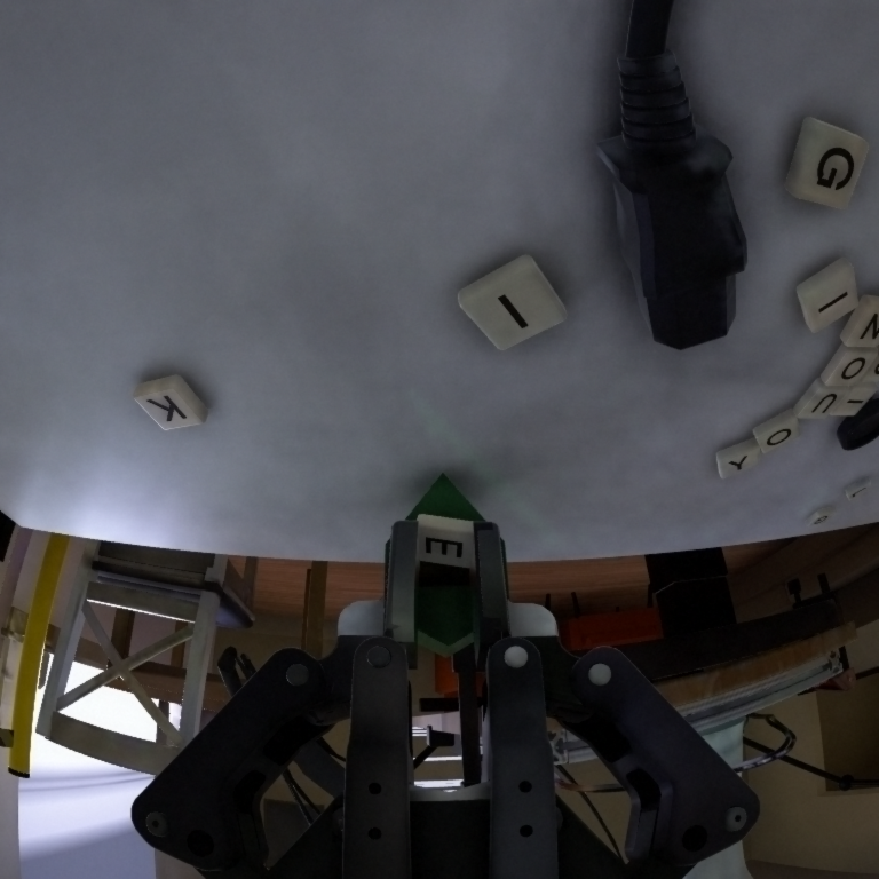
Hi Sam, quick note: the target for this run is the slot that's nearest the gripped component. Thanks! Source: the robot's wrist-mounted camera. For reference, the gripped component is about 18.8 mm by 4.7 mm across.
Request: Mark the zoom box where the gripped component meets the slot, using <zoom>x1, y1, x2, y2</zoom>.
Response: <zoom>390, 520, 510, 640</zoom>
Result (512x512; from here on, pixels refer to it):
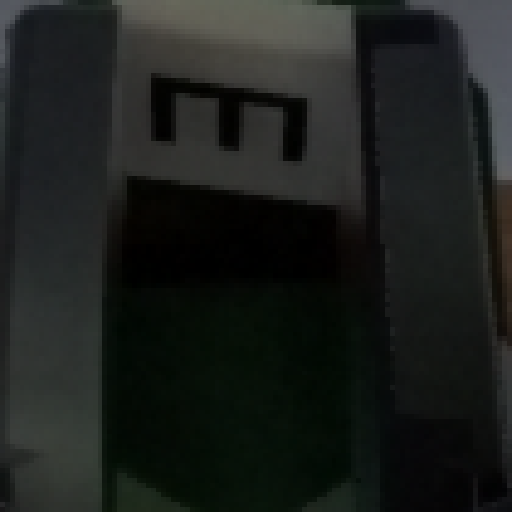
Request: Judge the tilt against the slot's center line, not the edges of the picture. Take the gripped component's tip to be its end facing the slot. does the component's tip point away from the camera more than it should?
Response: no
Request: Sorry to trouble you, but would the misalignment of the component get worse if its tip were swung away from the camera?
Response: No
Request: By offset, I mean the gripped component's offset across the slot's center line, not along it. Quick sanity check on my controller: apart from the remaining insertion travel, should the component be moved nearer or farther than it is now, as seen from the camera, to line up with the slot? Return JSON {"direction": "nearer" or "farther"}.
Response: {"direction": "nearer"}
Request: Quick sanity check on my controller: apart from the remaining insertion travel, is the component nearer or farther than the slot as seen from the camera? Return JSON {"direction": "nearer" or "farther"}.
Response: {"direction": "farther"}
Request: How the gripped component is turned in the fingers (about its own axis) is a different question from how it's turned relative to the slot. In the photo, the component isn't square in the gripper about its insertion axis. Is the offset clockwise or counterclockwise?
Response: Clockwise
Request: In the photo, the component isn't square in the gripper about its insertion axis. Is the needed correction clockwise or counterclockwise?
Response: Counterclockwise
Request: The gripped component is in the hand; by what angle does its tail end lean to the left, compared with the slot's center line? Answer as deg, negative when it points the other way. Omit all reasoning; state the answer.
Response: 1
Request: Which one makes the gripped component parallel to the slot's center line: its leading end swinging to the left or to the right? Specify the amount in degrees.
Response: 1 degree left
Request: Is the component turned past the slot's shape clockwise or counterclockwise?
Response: clockwise
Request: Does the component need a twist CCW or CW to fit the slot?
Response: It needs a 12° twist CCW.
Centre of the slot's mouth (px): (239, 238)
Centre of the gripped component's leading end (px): (241, 171)
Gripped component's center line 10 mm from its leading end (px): (244, 92)
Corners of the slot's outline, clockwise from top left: (102, 201), (372, 194), (377, 274), (102, 281)
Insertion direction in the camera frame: [-0.01, 0.57, 0.82]
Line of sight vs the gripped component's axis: 34 degrees
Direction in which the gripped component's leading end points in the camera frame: [-0.01, 0.76, 0.66]
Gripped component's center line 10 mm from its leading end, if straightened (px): (245, 123)
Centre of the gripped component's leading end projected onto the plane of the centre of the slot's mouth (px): (241, 183)
